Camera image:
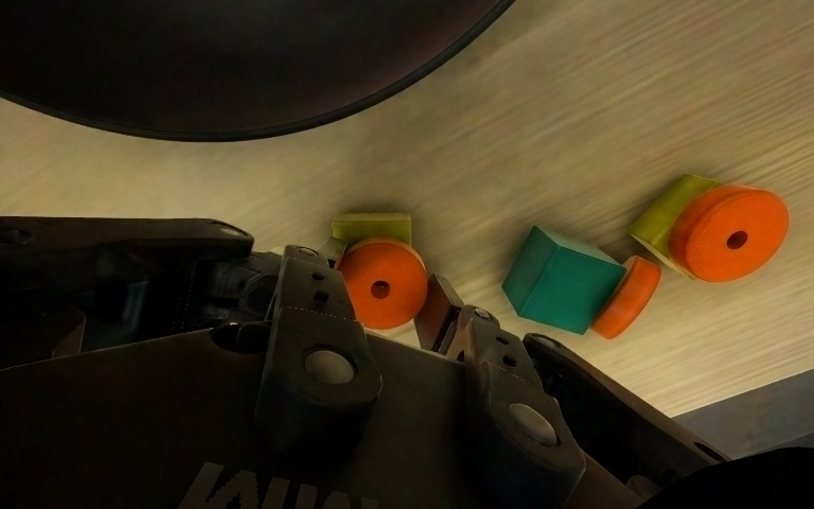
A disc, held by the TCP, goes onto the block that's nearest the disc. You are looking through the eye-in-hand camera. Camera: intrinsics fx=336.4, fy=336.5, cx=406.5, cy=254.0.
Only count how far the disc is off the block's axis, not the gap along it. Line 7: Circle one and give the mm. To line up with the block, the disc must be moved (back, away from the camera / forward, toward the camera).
Forward, toward the camera, 8.1 mm
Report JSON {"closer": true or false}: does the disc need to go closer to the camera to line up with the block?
{"closer": true}
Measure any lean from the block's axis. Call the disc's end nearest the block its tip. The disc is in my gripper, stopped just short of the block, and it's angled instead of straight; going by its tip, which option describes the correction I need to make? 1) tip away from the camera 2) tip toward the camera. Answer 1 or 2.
2
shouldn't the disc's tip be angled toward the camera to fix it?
yes
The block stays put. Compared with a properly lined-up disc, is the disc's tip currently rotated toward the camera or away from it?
The tip is rotated 5° away from the camera.
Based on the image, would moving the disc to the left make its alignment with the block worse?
No
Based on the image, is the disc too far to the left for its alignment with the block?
No
